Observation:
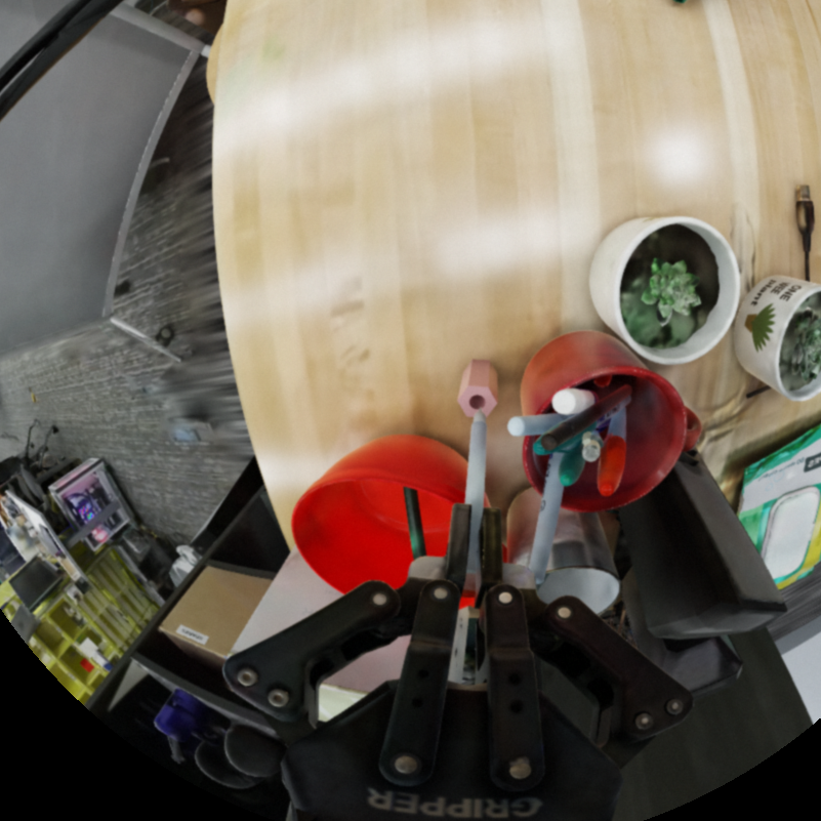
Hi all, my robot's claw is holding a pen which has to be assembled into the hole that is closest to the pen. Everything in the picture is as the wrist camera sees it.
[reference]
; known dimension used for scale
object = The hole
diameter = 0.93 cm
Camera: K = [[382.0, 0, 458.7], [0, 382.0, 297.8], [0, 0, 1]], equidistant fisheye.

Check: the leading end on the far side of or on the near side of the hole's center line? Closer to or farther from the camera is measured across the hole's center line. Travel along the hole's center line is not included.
Near side
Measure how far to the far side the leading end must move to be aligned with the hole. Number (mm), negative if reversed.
2.1
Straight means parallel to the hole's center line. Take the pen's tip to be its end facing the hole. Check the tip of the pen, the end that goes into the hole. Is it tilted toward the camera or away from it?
Toward the camera
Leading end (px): (480, 407)
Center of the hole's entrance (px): (477, 402)
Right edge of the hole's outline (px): (485, 402)
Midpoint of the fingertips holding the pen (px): (473, 519)
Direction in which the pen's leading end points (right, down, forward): [0.08, -0.48, 0.87]
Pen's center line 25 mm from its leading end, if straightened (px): (478, 430)
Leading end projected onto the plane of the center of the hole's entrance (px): (481, 399)
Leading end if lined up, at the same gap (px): (476, 410)
